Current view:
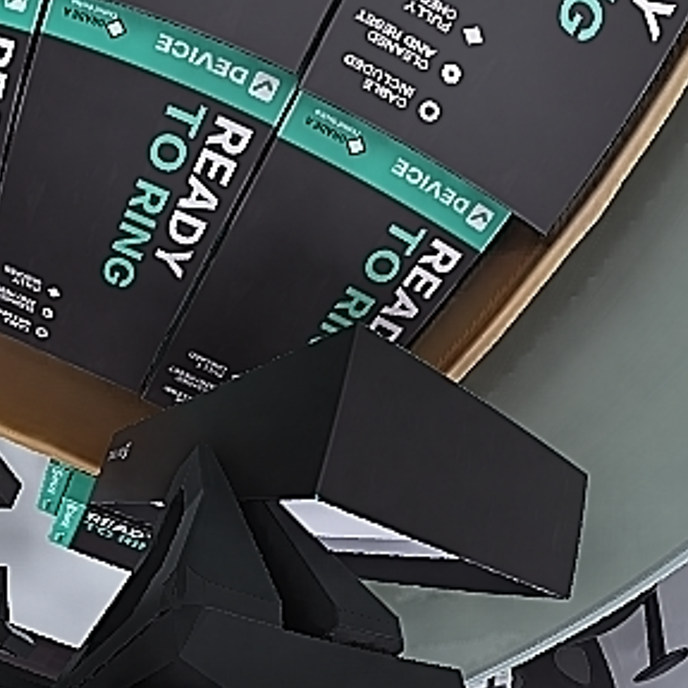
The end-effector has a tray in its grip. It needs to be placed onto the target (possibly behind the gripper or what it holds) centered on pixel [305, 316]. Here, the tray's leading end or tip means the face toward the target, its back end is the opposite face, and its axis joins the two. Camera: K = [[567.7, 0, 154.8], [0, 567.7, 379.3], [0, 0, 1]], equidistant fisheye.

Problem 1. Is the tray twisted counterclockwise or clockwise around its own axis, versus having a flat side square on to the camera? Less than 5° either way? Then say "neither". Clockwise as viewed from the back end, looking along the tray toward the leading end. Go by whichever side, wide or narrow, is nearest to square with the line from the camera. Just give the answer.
Clockwise
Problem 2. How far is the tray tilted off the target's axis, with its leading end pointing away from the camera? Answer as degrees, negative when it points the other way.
-26
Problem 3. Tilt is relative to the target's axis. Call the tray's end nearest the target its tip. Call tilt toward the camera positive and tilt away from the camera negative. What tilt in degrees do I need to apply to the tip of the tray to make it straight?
-26°
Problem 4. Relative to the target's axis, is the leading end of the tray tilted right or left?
Right
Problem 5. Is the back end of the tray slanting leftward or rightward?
It slants leftward.
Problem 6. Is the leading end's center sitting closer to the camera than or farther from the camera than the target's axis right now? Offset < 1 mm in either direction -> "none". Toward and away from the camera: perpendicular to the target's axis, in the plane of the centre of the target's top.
Farther
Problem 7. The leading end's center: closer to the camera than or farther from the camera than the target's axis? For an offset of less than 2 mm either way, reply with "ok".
Farther
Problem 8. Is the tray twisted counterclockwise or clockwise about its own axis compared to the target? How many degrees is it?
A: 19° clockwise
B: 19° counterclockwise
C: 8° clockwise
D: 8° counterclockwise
C
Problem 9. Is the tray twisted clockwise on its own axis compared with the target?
Yes
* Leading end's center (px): (297, 451)
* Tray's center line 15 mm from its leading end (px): (287, 488)
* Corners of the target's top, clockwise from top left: (303, 80), (516, 208), (297, 468), (138, 400)
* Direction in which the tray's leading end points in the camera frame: [0.33, -0.89, 0.31]
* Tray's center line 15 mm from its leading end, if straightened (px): (295, 481)
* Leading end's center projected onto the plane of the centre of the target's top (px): (304, 327)
